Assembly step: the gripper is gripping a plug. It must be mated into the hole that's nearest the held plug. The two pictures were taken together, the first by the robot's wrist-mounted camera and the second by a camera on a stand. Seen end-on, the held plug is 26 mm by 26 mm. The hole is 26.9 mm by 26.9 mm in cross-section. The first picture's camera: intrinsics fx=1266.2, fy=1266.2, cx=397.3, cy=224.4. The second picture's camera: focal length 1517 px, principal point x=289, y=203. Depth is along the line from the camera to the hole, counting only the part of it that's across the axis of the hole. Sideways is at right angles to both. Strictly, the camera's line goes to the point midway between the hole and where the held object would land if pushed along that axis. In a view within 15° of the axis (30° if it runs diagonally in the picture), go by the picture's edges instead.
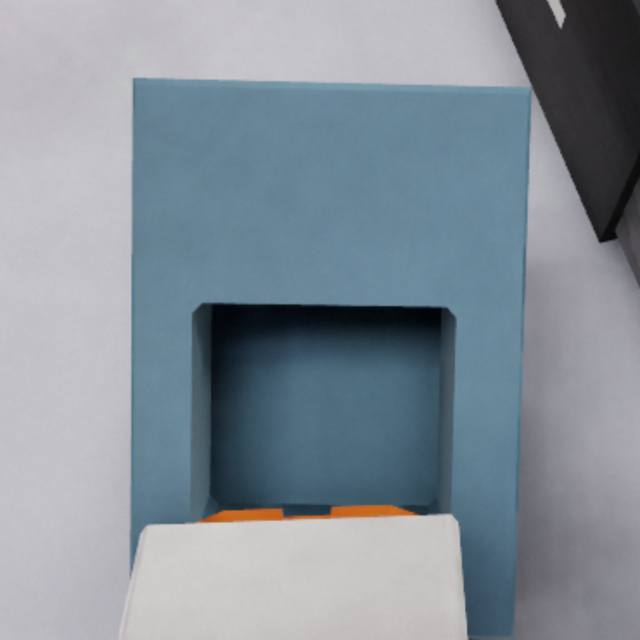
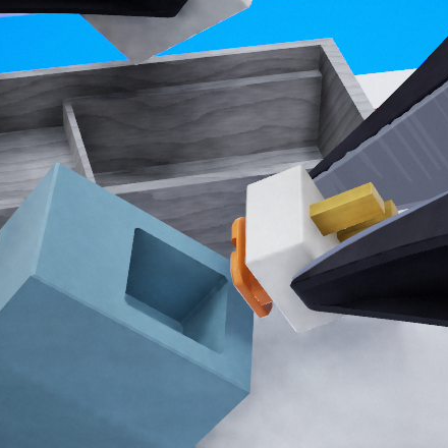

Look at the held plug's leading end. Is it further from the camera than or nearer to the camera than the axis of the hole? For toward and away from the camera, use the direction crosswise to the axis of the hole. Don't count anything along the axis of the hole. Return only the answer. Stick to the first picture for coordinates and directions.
further

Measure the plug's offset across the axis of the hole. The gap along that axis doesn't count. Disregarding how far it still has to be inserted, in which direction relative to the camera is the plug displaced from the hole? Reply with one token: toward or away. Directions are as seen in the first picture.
away

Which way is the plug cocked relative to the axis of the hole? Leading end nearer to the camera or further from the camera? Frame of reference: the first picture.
nearer

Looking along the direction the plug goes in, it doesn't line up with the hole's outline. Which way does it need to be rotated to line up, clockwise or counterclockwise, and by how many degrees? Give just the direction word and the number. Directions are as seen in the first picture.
clockwise 4

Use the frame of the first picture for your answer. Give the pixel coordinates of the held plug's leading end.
x=312, y=567

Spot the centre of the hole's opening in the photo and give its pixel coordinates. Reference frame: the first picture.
x=322, y=434

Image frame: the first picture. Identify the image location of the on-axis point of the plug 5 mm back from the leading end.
x=310, y=609

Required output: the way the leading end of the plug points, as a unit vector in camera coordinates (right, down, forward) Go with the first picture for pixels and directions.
[-0.02, -0.52, 0.86]

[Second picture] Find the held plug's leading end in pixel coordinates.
x=246, y=269

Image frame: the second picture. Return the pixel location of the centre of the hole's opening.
x=178, y=289

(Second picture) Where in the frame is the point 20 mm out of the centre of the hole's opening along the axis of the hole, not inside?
x=228, y=237

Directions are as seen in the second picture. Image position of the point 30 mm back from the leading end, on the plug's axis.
x=365, y=224

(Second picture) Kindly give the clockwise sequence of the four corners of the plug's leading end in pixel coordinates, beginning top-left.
x=230, y=213, x=262, y=258, x=262, y=325, x=228, y=280

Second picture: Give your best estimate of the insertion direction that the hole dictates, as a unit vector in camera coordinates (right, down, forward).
[-0.60, 0.62, 0.50]

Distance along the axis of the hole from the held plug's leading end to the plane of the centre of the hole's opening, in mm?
15.1 mm

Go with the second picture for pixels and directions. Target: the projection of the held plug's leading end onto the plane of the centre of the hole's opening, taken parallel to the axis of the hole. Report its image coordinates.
x=208, y=307

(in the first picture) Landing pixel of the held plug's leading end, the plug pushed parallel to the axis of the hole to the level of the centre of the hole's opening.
x=316, y=514
